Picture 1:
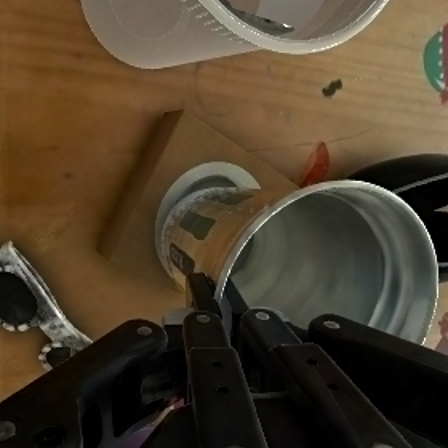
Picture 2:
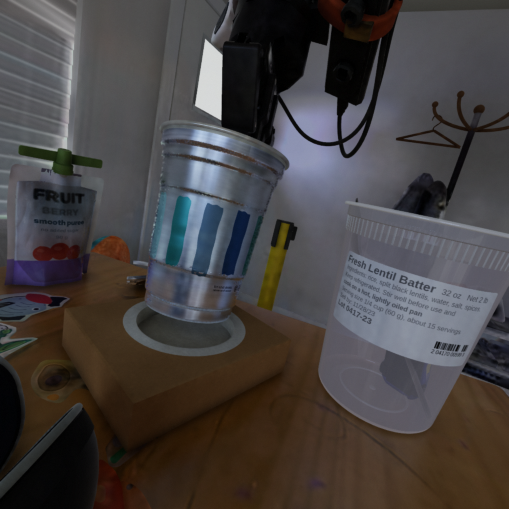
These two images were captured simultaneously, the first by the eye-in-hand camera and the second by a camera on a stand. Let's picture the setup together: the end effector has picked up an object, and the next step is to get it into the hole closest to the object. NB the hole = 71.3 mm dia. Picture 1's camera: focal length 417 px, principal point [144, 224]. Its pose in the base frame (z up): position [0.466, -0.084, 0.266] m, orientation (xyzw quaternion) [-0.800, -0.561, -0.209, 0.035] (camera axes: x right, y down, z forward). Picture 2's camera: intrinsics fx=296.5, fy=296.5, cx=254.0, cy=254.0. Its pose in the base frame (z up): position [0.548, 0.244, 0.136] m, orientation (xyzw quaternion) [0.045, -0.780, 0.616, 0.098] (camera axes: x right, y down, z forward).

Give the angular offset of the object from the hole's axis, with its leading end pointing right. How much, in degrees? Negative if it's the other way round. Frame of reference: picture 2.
-3
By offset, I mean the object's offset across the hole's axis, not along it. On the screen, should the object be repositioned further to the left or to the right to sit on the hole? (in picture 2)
It should be repositioned further to the right.
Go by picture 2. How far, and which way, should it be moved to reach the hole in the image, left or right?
1 mm right
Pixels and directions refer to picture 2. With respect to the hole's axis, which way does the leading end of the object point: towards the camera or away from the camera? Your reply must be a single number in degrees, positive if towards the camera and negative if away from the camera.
8
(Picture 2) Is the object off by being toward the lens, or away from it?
Away from the lens, 10 mm.
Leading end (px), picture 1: [208, 238]
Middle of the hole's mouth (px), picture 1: [214, 228]
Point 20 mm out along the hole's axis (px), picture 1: [231, 234]
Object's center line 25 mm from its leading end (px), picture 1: [224, 247]
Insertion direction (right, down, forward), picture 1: [-0.37, -0.18, 0.91]
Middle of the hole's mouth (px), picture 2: [187, 321]
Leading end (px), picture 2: [188, 307]
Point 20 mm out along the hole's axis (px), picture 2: [191, 296]
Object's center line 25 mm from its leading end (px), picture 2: [195, 276]
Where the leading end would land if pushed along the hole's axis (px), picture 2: [186, 315]
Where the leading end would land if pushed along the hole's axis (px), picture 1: [203, 236]
